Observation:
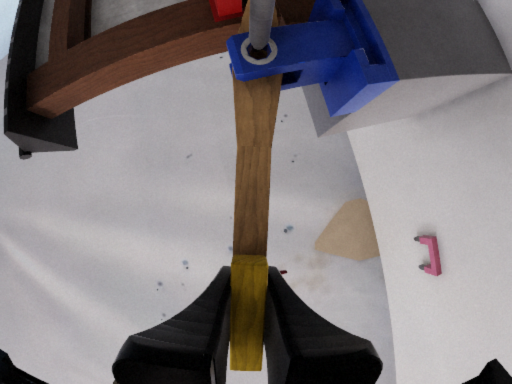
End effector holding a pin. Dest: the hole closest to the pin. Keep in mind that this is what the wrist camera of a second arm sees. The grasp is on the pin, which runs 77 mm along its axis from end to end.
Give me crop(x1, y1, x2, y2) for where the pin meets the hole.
crop(210, 0, 310, 100)
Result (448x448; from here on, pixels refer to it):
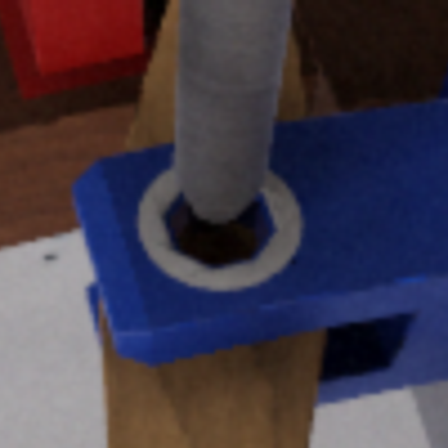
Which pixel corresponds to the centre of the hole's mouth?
[219, 220]
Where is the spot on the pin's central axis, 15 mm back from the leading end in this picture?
[226, 100]
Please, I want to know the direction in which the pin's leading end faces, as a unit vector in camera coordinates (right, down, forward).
[-0.04, 0.07, 1.00]
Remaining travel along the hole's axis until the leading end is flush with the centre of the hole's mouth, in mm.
2 mm
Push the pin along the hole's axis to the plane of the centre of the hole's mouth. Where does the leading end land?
[215, 214]
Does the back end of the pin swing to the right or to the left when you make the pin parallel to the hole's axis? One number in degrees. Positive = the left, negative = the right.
-1
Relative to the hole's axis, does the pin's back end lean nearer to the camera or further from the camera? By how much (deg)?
4° further
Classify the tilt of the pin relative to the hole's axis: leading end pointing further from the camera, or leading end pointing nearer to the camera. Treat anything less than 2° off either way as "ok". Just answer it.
Nearer
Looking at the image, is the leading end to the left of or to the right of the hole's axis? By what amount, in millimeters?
0 mm
